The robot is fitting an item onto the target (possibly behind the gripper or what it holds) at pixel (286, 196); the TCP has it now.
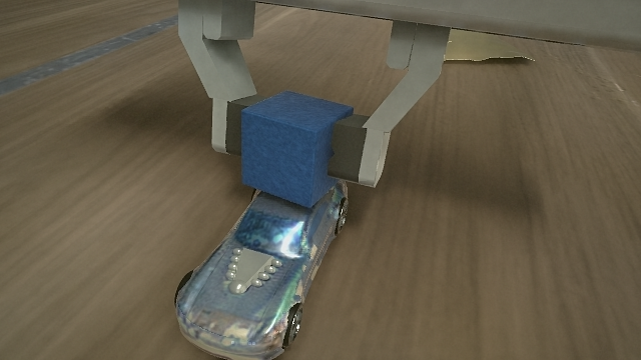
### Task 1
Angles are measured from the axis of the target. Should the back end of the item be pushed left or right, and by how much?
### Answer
Left, 2°

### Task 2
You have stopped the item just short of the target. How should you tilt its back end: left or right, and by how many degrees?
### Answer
Left, 2°

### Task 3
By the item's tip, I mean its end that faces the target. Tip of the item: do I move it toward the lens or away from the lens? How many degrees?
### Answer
Away from the lens, 5°

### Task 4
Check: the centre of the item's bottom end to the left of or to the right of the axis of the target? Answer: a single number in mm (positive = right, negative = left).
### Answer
2.7

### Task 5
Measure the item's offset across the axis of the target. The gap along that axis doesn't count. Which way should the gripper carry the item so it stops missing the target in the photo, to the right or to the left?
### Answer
It should carry it to the left.

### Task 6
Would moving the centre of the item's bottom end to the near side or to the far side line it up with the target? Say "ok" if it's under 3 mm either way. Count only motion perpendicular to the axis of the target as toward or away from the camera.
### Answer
near side

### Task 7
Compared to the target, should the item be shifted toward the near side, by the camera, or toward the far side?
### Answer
Toward the near side, 6.3 mm.

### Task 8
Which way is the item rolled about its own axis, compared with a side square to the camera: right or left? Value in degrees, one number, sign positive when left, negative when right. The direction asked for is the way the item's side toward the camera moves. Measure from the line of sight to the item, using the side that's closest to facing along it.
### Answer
29

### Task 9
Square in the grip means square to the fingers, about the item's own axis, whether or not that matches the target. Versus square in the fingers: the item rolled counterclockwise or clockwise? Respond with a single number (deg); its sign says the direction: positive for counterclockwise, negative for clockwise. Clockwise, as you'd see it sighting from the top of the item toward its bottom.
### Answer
-10
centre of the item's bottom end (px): (295, 179)
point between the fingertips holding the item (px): (297, 167)
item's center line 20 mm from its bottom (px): (298, 123)
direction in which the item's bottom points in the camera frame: [-0.08, 0.87, 0.49]
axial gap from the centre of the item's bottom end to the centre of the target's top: 2.0 mm
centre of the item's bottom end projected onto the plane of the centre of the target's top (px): (295, 184)
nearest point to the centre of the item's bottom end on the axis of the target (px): (286, 191)
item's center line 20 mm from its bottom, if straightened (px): (296, 125)
